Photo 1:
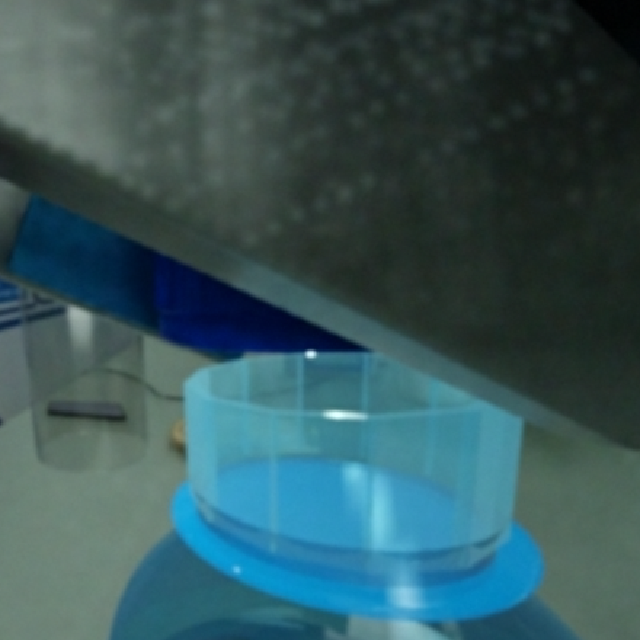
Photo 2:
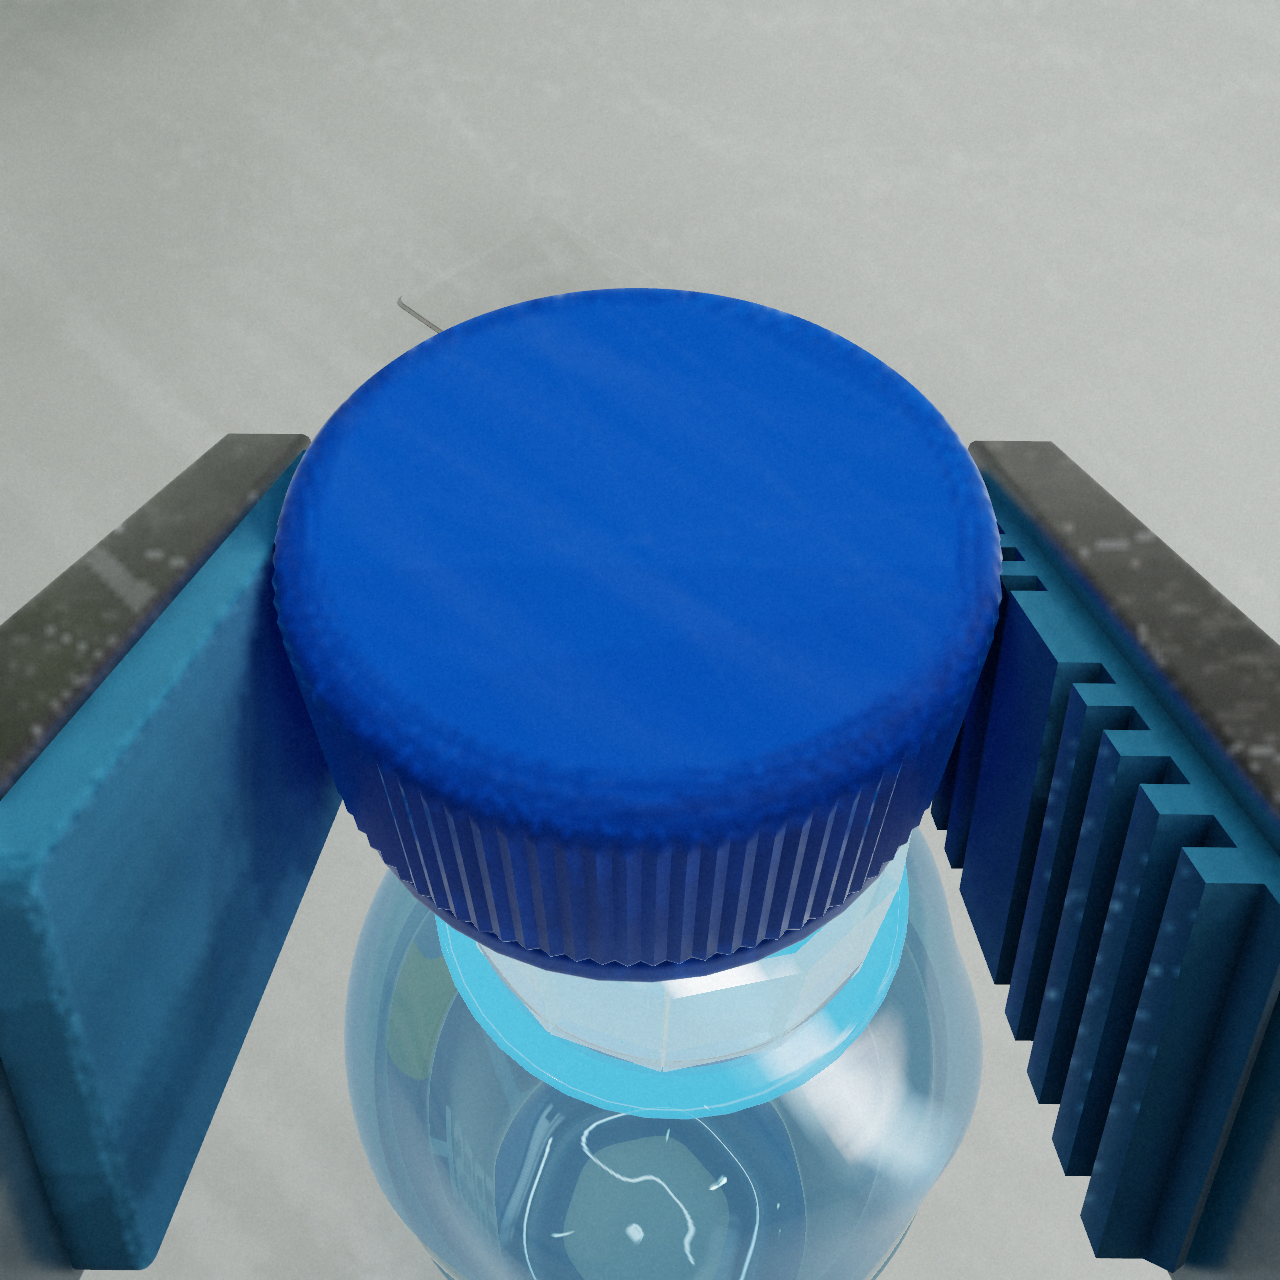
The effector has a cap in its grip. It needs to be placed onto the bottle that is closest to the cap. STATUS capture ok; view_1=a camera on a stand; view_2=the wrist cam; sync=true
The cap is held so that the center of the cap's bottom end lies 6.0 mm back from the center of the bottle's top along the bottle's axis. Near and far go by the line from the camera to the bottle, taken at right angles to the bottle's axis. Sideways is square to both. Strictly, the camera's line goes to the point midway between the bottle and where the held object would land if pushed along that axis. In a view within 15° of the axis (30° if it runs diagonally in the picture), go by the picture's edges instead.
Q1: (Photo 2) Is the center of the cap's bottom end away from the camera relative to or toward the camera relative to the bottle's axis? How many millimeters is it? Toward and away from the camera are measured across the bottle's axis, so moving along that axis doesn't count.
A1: Away, 1 mm
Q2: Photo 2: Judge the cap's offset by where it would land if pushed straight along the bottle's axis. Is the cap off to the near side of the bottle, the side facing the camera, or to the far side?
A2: far
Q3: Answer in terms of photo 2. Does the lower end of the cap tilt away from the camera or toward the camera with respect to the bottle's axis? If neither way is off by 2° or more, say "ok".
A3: ok
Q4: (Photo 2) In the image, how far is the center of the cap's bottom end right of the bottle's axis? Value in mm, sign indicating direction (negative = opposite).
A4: -3
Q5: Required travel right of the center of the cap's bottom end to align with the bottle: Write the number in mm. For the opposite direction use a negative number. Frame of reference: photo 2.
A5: 3
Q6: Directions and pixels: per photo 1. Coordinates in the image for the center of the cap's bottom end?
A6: [314, 330]
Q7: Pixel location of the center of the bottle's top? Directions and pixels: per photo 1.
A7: [327, 377]
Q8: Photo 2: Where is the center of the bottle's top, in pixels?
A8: [679, 757]
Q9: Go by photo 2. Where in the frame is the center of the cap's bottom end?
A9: [637, 702]
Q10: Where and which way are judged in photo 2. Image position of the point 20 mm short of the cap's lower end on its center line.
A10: [637, 504]
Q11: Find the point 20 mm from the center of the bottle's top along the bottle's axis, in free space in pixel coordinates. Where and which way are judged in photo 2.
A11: [690, 590]
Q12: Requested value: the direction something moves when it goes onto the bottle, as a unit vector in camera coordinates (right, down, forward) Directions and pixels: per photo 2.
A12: [-0.01, 0.58, 0.81]
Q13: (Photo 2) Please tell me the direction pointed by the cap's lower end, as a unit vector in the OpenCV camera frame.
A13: [0.00, 0.60, 0.80]
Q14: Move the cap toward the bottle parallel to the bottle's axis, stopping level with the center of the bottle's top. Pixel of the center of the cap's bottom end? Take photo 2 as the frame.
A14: [636, 746]
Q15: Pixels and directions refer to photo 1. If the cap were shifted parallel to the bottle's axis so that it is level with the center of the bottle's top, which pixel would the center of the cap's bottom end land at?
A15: [313, 373]
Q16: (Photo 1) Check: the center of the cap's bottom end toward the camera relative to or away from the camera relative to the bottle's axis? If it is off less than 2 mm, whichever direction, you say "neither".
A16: Away
